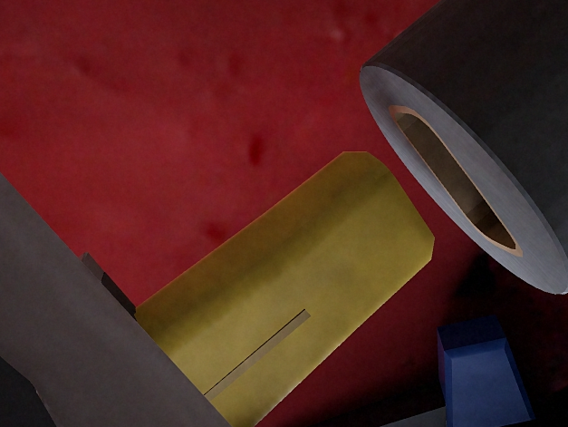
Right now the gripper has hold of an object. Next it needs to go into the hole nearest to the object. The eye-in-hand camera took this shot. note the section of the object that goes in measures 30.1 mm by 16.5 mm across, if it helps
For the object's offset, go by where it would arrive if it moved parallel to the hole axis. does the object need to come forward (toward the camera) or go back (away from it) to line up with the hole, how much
forward, 4.8 mm
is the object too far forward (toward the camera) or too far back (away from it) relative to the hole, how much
too far back, 4.8 mm
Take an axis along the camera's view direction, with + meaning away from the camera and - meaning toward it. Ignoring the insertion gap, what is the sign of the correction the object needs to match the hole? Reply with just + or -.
-
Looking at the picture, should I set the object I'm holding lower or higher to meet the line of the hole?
lower
